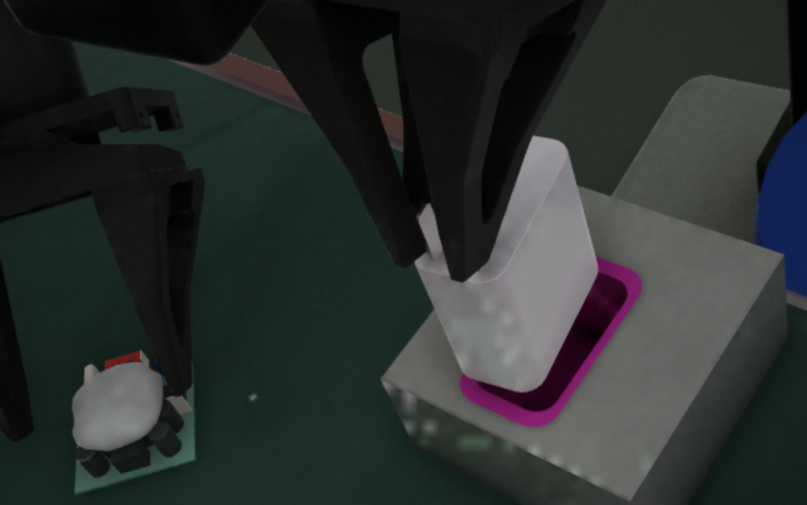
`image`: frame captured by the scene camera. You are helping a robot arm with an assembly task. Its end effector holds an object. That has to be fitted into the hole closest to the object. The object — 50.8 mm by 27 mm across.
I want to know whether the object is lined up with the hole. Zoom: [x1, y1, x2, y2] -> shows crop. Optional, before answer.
[400, 170, 710, 480]
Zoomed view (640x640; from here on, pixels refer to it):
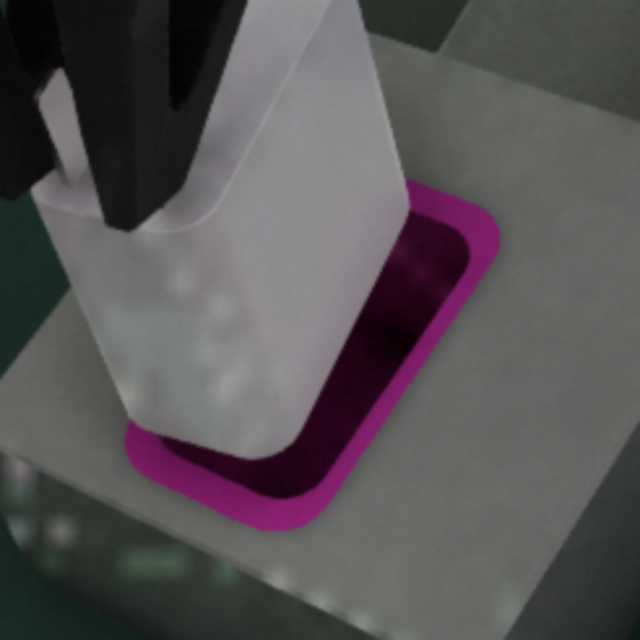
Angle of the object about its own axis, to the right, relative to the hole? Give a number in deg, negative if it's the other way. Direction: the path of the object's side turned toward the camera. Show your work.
Across its bottom, its midline runs from (186, 280) to (355, 323)
Matched to the hole, that would run from (192, 270) to (349, 334)
So it's rolled about 8° to the right
Answer: +8
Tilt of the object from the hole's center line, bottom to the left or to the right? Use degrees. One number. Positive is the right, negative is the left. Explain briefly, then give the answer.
Bottom at (269, 301)
30 mm back along its center line: (223, 169)
If it were straight, that would be at (227, 170)
The difference has a component of 3.3 px to the left
At about 7.49 px/mm, that's 3.3 / 7.49 = 0.4 mm
Its upper end leans asin(0.4 / 30) = 1° that way, so its bottom points to the right
Answer: +1
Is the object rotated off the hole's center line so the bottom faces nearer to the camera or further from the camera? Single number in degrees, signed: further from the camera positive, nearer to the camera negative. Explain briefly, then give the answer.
If it were straight, the object would be seen about 38° from end-on
It's seen about 38° from end-on
Its upper end leans 38 - 38 = 0°
Answer: 0
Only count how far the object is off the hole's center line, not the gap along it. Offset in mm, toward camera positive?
-3.0 mm
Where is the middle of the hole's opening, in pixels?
(313, 337)
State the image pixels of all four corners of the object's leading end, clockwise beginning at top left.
(257, 149), (424, 186), (282, 470), (109, 420)
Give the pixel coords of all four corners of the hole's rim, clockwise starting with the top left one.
(325, 178), (487, 239), (300, 513), (137, 437)
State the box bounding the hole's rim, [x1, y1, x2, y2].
[137, 178, 487, 513]
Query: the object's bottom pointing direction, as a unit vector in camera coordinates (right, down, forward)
[0.28, 0.63, 0.73]
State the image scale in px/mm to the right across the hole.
7.0
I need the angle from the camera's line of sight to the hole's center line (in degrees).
37
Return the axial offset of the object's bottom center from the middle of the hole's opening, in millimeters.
7.2
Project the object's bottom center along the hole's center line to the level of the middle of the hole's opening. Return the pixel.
(278, 330)
